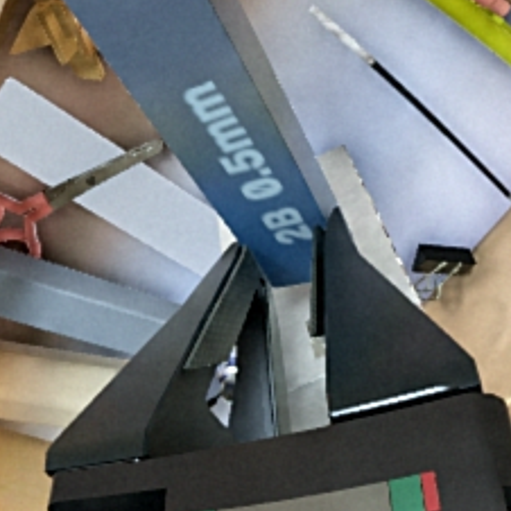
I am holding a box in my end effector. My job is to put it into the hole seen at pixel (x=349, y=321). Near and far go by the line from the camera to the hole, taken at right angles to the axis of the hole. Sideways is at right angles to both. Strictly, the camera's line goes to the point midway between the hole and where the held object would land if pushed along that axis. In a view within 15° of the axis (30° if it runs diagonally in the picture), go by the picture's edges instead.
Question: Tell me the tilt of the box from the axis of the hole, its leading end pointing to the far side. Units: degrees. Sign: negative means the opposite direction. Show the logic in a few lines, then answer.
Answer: If it were straight, the box would be seen about 50° from end-on
It's seen about 38° from end-on
Its rear end leans 50 - 38 = 12° to the near side, so its leading end points to the far side
Answer: +12
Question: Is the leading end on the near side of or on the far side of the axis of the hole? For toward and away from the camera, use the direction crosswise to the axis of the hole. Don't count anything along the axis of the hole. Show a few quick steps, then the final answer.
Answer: Leading end at (313, 262), hole at (349, 321)
Gap along the axis ≈ 12.8 mm
Pushed straight in, it lands at (331, 291)
Its miss has a component of 35.3 px to the far side
Scale that way ≈ 2.52 px/mm
Offset = 35.3 / 2.52 = 14.0 mm
Answer: far side
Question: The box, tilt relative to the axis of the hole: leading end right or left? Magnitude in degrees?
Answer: left, 1°
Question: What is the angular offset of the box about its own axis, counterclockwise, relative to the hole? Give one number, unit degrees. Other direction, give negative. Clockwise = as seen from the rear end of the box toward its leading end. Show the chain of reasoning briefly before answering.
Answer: Across its leading end, its midline runs from (274, 268) to (354, 255)
Matched to the hole, that would run from (275, 279) to (351, 245)
So it's rolled about 18° clockwise
Answer: -18
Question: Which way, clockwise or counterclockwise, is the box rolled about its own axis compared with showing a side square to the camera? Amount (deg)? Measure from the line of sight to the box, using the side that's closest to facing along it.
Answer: clockwise, 27°
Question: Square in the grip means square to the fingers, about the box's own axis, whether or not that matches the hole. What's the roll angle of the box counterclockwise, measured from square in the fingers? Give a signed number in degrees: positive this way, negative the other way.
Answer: -8
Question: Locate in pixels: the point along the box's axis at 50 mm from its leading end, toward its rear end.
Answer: (237, 136)
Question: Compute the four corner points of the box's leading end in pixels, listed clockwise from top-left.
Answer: (275, 248), (353, 234), (354, 277), (272, 290)
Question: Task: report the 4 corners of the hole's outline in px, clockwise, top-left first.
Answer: (305, 321), (381, 285), (397, 322), (315, 359)
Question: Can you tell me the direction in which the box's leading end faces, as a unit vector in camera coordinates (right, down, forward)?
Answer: [0.33, 0.51, 0.80]
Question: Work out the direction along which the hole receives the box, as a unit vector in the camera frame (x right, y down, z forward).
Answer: [0.42, 0.63, 0.65]
